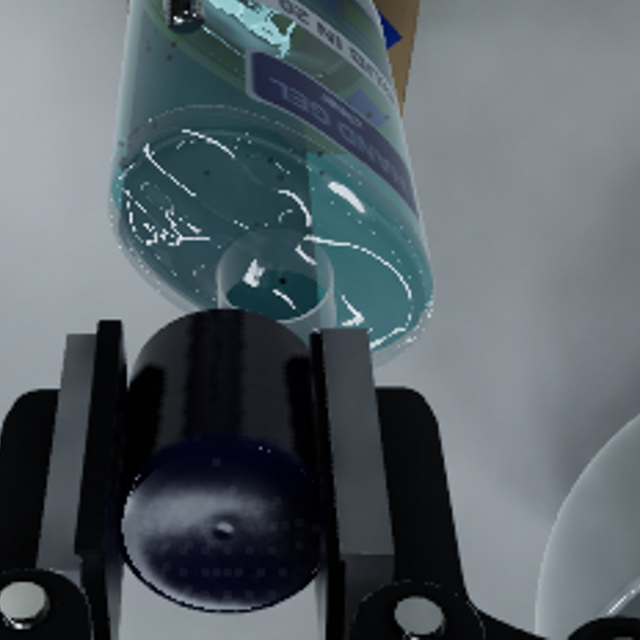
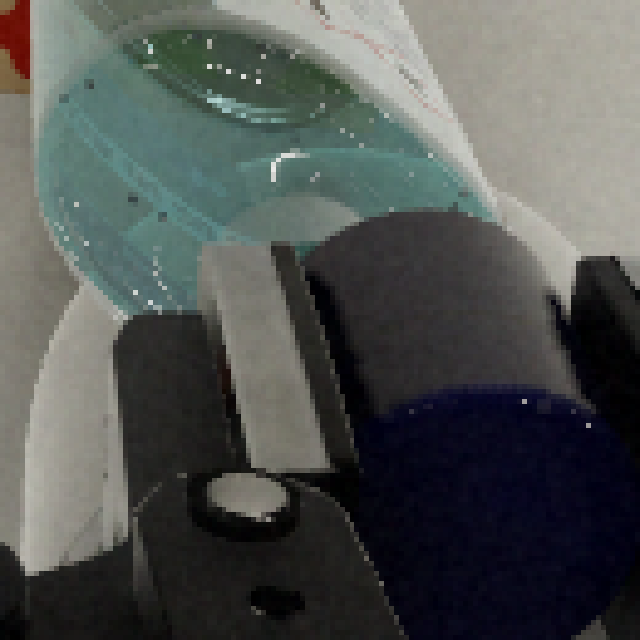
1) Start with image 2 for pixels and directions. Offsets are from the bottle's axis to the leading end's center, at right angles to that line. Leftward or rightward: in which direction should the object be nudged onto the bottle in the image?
Leftward
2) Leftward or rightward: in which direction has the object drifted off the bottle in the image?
Rightward
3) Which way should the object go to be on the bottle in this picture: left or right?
left
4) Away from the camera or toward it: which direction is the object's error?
Toward the camera.
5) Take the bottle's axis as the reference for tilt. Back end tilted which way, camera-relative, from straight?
Away from the camera.
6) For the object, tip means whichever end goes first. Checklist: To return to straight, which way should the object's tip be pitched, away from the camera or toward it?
The tip should be pitched 4° away from the camera.
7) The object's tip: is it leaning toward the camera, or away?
toward
